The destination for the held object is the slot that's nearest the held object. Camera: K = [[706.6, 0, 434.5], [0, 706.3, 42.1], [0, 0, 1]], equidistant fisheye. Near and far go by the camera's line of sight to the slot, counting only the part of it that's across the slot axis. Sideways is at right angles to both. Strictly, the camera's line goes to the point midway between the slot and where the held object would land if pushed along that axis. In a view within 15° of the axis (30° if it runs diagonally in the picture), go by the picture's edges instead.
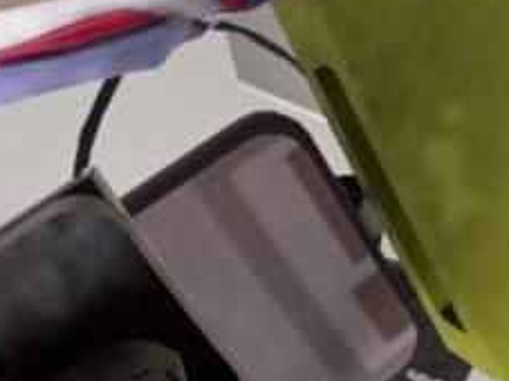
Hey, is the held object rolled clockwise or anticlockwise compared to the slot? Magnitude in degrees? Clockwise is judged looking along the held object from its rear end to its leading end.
2.0° anticlockwise

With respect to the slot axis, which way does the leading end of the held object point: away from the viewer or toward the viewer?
Toward

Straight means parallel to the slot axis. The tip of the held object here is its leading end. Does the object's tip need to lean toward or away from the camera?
It needs to lean away from the camera.

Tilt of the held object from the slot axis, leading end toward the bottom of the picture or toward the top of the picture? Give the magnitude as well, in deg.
1.8° up

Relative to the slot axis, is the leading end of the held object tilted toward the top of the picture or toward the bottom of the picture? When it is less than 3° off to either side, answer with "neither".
neither

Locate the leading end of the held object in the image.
[364, 229]

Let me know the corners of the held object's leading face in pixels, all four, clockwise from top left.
[287, 110], [301, 115], [434, 332], [416, 319]

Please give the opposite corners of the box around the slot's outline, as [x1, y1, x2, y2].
[309, 62, 468, 336]

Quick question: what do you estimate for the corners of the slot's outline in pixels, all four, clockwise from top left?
[309, 62], [333, 67], [468, 336], [440, 317]

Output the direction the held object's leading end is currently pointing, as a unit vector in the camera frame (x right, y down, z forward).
[0.75, -0.51, 0.42]

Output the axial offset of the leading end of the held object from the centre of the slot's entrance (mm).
8.7

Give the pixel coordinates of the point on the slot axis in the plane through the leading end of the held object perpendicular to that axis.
[364, 230]

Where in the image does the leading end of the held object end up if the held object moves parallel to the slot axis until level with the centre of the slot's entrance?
[392, 209]
